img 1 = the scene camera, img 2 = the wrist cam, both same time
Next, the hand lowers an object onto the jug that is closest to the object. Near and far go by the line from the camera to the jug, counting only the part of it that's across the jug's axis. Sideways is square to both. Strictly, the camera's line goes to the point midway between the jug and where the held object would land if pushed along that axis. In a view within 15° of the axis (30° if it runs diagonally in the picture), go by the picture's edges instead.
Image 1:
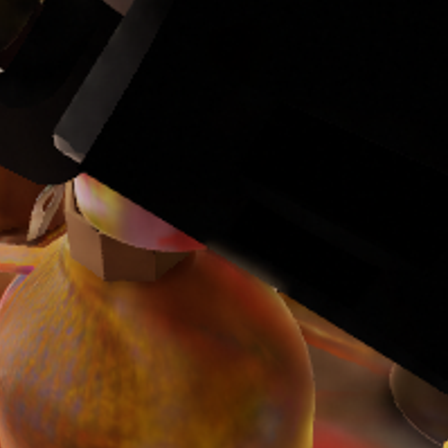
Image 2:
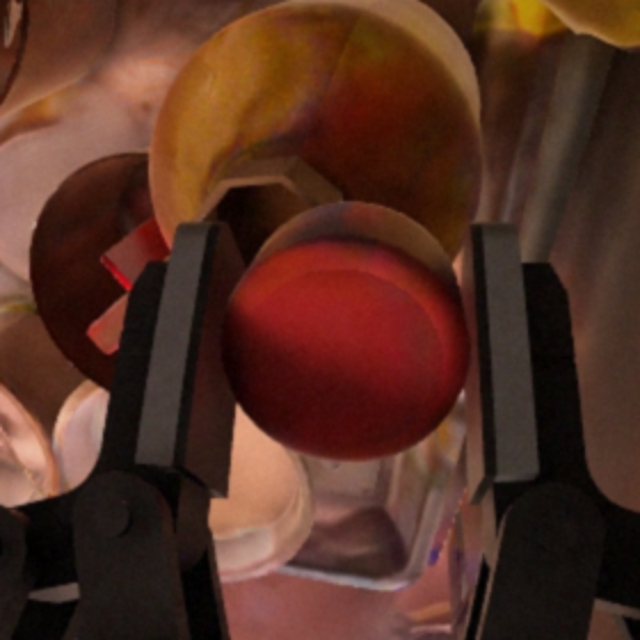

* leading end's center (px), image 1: [165, 193]
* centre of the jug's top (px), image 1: [124, 192]
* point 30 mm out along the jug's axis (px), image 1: [117, 84]
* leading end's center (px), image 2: [353, 305]
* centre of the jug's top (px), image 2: [262, 251]
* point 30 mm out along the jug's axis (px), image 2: [220, 320]
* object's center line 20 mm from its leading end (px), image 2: [344, 358]
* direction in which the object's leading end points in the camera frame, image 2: [-0.02, -0.30, 0.95]
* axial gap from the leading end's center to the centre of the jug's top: 13.0 mm
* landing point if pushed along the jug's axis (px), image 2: [358, 276]
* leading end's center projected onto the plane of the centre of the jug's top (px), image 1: [166, 239]
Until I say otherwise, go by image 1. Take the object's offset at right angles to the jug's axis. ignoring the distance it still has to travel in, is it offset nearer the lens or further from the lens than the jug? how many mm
nearer the lens, 16.3 mm
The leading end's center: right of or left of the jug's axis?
right
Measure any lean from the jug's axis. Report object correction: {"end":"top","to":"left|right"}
{"end":"top","to":"left"}
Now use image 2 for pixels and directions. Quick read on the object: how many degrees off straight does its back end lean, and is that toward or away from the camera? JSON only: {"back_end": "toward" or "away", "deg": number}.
{"back_end": "toward", "deg": 2}
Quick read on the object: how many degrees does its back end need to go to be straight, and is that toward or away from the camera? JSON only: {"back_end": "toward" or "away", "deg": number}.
{"back_end": "away", "deg": 2}
